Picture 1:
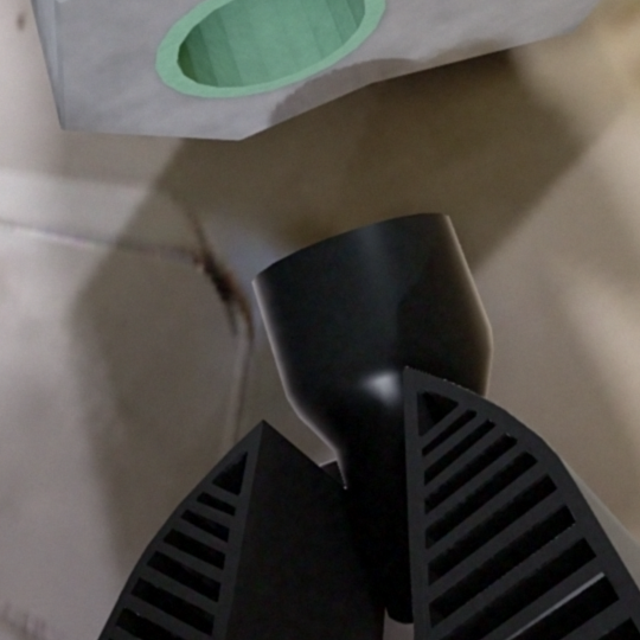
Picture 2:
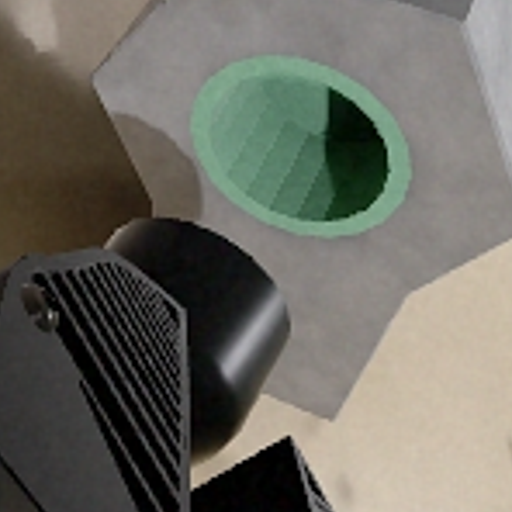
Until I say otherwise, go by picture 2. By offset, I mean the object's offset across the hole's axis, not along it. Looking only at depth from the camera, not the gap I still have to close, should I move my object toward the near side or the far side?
Toward the near side.

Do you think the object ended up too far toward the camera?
No

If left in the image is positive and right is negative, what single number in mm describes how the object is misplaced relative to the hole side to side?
+3 mm

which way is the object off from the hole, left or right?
left

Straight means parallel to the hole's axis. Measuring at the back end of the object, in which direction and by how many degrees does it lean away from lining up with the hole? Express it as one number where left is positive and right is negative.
+3°
